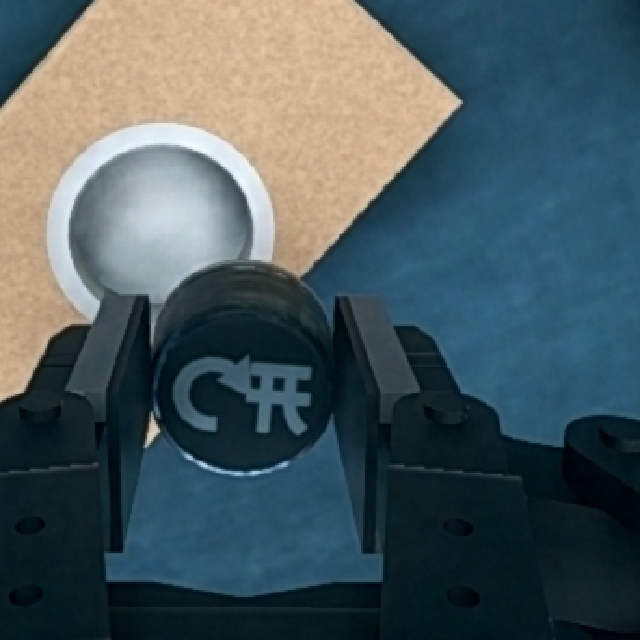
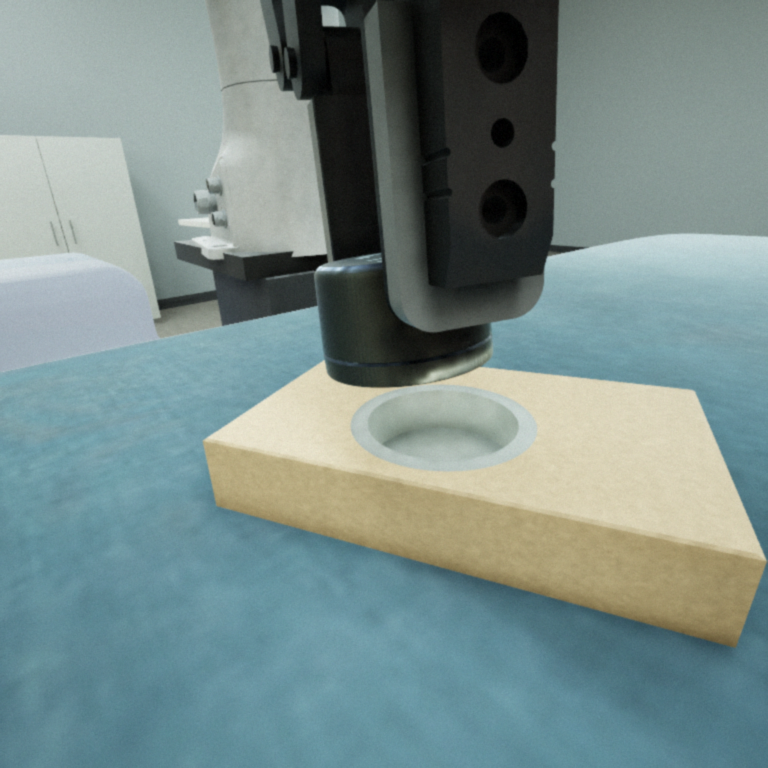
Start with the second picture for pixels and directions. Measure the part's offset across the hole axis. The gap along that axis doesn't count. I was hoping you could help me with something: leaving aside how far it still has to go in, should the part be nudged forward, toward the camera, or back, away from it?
back
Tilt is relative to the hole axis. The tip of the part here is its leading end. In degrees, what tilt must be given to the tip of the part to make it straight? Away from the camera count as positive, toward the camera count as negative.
+4°
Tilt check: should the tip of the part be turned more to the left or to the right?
left
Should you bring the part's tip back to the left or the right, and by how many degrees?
The left, 6°
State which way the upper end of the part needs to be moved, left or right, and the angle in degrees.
Right, 6 degrees
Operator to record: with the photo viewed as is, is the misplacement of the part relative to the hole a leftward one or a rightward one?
Leftward
